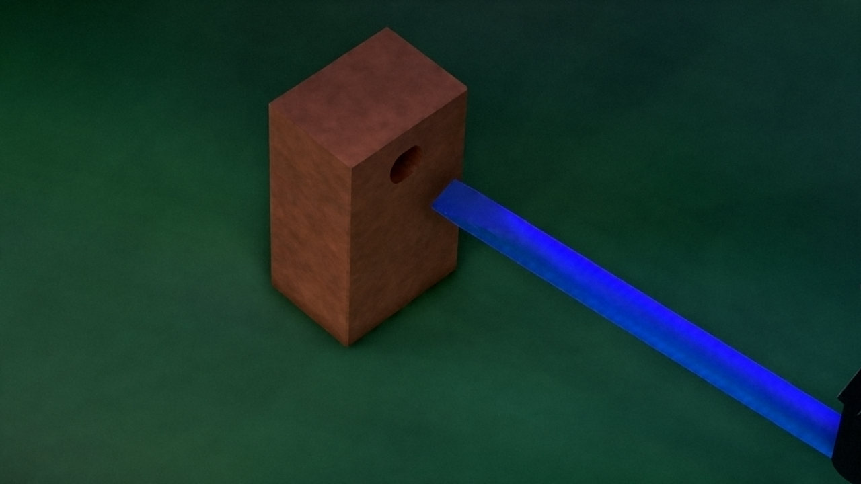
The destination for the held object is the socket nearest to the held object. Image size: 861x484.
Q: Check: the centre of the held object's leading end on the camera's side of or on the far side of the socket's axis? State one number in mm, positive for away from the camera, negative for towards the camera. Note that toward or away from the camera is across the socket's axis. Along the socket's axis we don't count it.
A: 7.6

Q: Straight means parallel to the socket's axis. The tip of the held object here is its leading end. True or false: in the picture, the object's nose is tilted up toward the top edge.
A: False

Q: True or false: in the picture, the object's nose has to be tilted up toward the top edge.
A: True

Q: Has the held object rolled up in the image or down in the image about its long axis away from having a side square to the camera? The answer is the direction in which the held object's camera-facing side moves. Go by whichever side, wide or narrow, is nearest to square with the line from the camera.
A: up

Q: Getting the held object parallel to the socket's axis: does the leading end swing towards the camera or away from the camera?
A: away

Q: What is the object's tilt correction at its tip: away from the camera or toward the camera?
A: The tip needs 3° away from the camera.

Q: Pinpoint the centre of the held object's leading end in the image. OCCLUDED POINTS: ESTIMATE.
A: (442,192)

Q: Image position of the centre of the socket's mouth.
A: (406,164)

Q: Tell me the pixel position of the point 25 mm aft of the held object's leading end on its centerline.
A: (535,250)

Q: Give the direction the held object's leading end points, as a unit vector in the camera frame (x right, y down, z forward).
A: [-0.77, -0.49, 0.40]

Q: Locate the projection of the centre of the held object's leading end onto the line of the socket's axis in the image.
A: (429,182)

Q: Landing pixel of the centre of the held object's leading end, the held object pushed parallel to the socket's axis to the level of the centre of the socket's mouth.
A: (419,175)

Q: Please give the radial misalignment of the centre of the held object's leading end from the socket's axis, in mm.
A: 7.6
